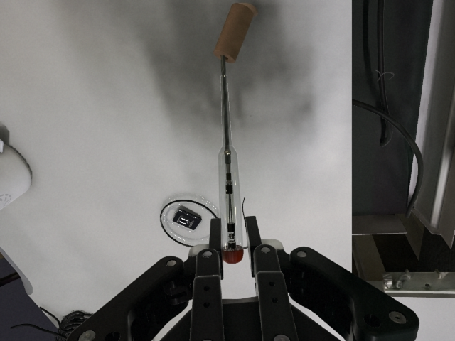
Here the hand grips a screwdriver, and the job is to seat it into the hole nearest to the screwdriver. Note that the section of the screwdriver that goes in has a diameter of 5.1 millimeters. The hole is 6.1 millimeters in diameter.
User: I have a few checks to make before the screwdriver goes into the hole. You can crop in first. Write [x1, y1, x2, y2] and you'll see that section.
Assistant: [150, 0, 250, 100]
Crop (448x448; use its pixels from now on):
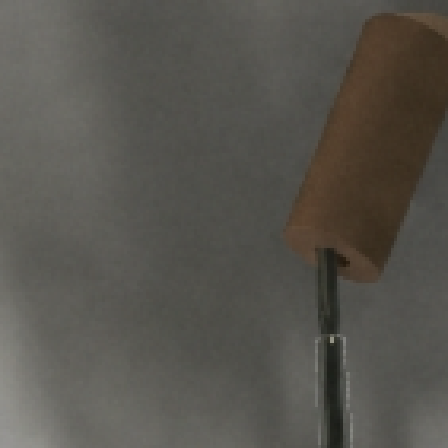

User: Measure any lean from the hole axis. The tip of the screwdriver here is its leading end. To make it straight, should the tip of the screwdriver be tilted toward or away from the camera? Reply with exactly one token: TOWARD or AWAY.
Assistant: TOWARD

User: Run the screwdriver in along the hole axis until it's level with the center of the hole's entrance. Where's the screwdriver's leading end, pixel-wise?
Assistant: [330, 235]

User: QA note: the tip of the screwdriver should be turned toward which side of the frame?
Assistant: Right

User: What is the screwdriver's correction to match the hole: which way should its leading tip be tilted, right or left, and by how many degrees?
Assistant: Right, 24 degrees

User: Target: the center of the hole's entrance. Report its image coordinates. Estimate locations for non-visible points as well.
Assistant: [331, 256]

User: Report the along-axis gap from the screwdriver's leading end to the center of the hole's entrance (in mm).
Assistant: 2.0 mm

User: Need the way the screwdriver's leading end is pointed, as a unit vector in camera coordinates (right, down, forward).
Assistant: [-0.05, -1.00, -0.02]

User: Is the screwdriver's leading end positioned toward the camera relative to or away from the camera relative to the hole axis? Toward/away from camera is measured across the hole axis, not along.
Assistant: toward

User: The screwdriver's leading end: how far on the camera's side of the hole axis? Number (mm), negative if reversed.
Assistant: 8.6

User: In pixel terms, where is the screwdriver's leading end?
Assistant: [325, 248]

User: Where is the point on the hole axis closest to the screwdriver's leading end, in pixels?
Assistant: [326, 268]

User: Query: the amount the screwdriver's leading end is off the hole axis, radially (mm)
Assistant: 8.7 mm
